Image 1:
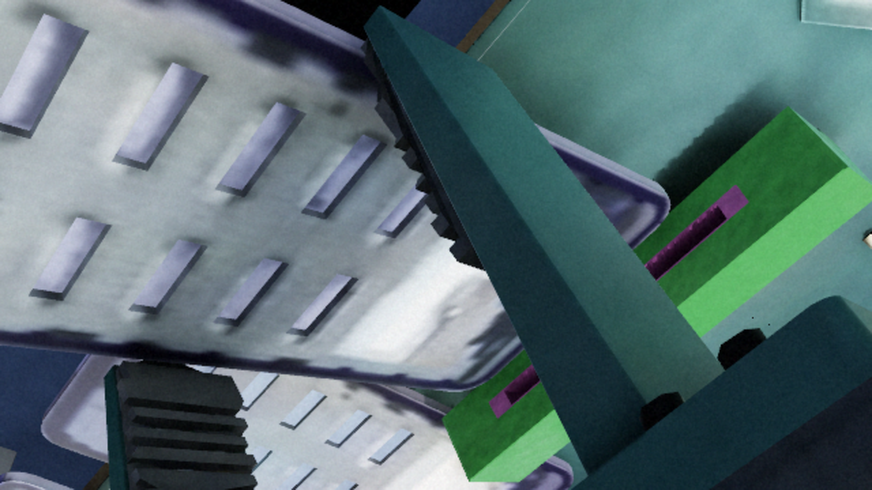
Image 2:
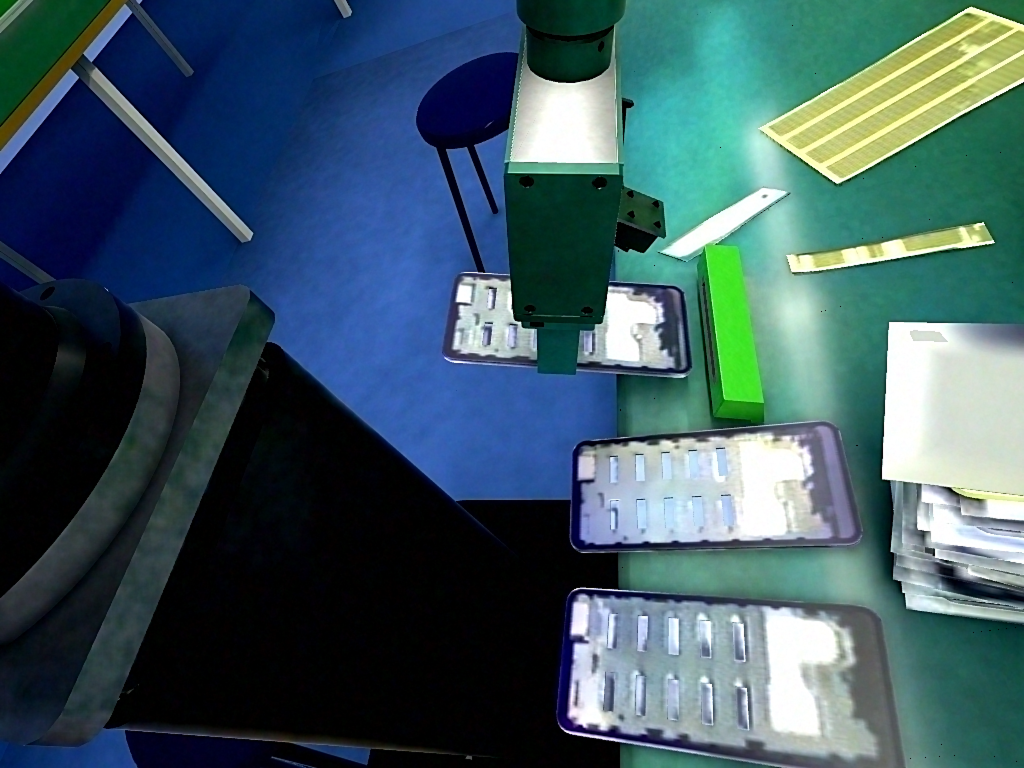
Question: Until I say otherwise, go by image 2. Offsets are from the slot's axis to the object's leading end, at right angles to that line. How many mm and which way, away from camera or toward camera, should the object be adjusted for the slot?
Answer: 0.7 mm toward the camera.

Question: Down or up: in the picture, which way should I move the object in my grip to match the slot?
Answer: up

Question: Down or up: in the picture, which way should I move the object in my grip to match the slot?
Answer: up

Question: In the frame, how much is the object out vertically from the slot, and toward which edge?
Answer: 2.8 mm, toward the bottom edge
